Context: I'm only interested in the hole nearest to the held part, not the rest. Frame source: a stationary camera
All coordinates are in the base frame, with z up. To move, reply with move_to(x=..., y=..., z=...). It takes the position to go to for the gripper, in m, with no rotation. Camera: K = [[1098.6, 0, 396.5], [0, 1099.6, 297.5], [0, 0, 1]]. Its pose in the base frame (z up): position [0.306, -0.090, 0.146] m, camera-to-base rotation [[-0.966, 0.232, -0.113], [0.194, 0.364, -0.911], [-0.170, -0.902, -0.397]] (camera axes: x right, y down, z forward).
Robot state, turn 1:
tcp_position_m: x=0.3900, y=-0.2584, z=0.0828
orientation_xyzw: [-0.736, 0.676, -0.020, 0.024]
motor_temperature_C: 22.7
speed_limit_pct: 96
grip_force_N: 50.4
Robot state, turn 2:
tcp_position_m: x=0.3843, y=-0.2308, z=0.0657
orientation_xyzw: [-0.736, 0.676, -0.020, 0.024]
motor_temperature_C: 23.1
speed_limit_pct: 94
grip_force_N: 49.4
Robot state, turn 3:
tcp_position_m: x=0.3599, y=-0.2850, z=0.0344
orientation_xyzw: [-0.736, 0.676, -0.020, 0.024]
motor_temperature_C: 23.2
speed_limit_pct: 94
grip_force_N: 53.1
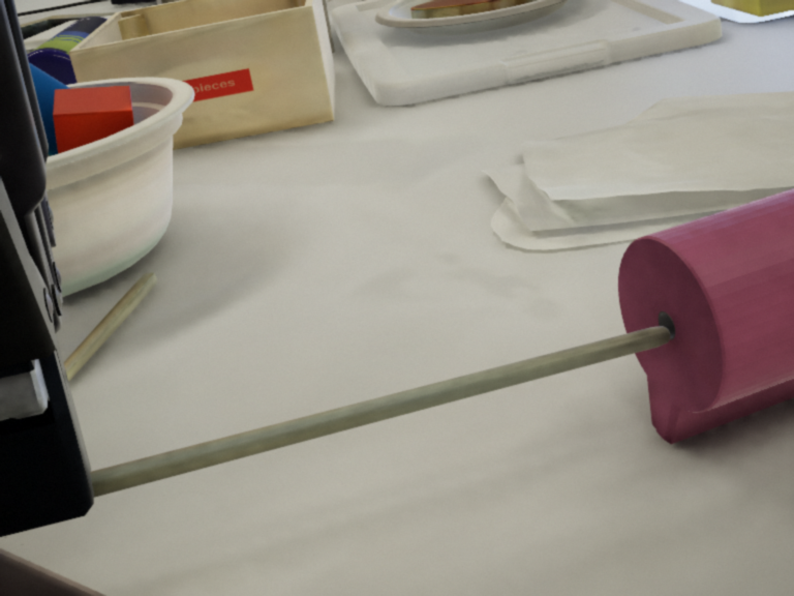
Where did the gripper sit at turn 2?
x=0.3843, y=-0.2308, z=0.0657

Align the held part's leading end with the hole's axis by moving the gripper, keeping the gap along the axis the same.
move_to(x=0.3601, y=-0.2863, z=0.0356)
